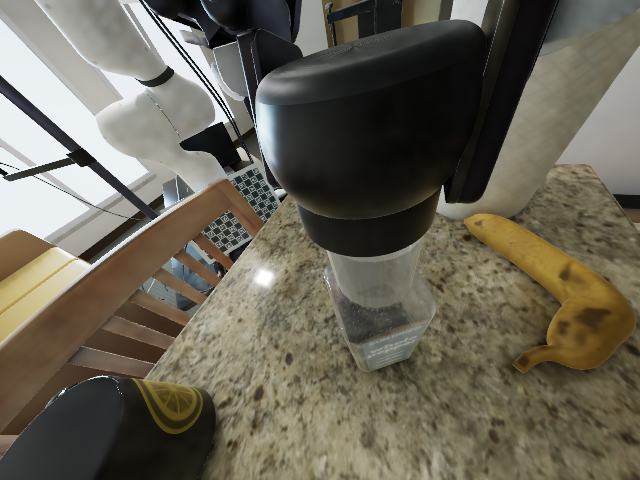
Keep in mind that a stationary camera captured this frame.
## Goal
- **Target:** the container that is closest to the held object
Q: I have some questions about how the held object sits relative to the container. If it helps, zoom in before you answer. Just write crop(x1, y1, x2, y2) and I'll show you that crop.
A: crop(220, 50, 540, 370)
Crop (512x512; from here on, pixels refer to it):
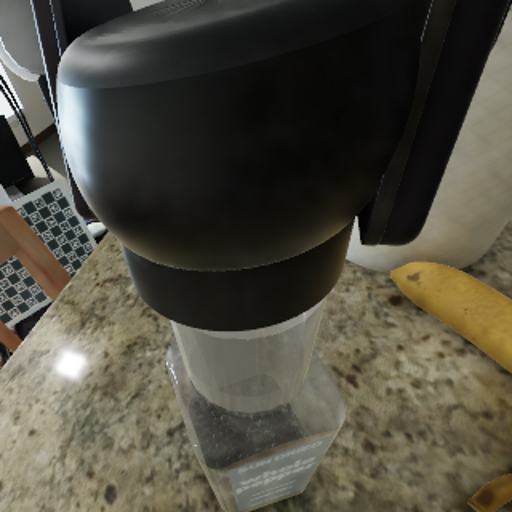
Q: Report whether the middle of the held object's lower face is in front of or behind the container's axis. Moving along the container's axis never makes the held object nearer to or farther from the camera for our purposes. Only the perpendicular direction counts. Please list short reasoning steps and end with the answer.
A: Lower end at (228, 250), container at (239, 272)
Gap along the axis ≈ 9.1 mm
Pushed straight on, it lands at (231, 277)
Its miss has a component of 4.5 px toward the viewer
Scale that way ≈ 2.71 px/mm
Offset = 4.5 / 2.71 = 1.7 mm
Answer: in front
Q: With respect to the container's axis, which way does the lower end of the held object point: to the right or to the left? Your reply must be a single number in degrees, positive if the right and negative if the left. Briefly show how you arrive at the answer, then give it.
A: Lower end at (228, 250)
30 mm back along its center line: (220, 108)
If it were straight, that would be at (217, 108)
The difference has a component of 3.2 px to the right
At about 6.32 px/mm, that's 3.2 / 6.32 = 0.5 mm
Its tail end leans asin(0.5 / 30) = 1° that way, so its lower end points to the left
Answer: -1
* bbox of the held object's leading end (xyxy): [131, 195, 343, 332]
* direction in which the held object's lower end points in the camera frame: [0.21, 0.65, 0.73]
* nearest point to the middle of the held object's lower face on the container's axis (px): (237, 244)
